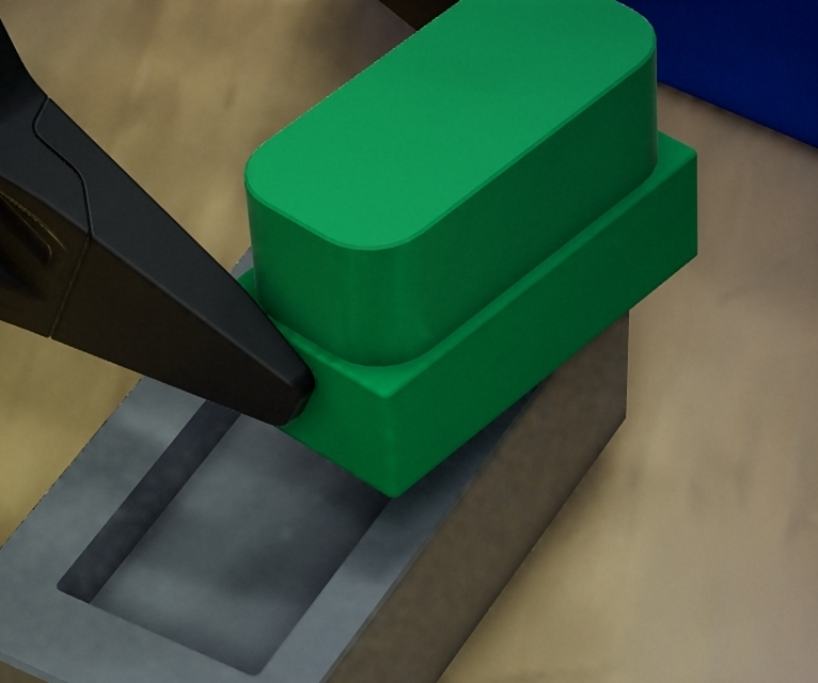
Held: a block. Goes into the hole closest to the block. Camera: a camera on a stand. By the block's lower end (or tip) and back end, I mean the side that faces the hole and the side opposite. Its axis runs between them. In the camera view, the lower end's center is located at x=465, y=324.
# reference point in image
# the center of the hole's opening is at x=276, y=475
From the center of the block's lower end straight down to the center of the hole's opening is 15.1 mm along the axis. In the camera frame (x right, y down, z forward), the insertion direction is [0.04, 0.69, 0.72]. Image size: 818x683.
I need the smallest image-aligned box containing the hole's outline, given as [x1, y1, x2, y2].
[53, 290, 489, 678]
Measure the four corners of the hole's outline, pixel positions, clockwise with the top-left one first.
x=294, y=290, x=489, y=368, x=256, y=678, x=53, y=588
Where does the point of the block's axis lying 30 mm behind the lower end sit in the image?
x=455, y=157
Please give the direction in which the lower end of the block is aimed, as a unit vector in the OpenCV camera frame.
[0.08, 0.73, 0.68]
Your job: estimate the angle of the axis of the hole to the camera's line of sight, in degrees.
42°
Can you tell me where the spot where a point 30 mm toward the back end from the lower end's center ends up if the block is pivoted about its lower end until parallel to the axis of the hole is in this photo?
x=463, y=167
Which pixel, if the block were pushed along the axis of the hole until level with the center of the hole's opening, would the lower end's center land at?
x=466, y=398
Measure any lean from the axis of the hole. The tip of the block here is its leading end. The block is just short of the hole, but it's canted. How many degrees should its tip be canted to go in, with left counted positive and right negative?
+2°
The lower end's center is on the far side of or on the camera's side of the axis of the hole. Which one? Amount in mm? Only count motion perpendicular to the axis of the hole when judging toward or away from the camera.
far side, 13.1 mm
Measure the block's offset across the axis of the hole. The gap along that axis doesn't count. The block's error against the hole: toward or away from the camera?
Away
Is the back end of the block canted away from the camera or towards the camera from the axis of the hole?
away
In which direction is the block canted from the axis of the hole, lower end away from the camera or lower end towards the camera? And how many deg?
towards, 4°
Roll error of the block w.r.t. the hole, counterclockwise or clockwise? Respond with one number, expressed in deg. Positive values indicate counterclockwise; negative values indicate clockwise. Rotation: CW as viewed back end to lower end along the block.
-13
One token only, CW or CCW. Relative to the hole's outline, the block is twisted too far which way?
CW
